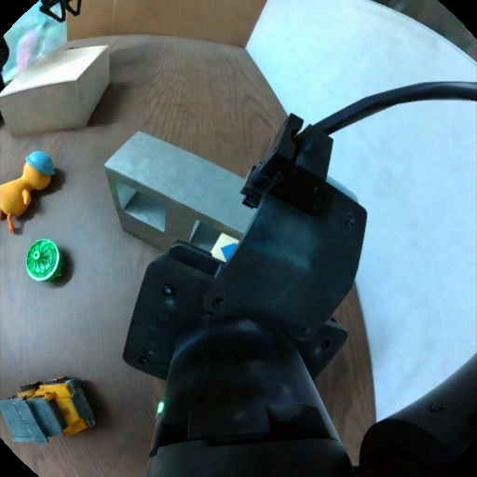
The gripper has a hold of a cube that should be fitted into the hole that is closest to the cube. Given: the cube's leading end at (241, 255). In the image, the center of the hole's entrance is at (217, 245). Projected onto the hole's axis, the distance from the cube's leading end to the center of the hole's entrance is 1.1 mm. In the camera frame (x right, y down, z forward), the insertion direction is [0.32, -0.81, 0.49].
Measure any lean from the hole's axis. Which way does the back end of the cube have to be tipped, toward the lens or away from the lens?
Toward the lens

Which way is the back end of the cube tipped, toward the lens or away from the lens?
Away from the lens

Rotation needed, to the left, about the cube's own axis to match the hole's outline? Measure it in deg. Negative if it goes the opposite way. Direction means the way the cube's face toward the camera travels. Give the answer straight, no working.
-1.0

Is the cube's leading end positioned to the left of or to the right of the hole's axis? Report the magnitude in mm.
22 mm right

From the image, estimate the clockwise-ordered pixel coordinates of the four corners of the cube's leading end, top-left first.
(222, 232), (279, 258), (255, 273), (210, 252)

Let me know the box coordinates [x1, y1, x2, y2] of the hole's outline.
[188, 219, 255, 265]

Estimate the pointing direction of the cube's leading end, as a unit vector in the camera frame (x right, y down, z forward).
[0.32, -0.83, 0.46]

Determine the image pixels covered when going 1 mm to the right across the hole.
1.1

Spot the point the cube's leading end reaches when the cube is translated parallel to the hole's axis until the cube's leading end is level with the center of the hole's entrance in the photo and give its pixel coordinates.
(241, 254)
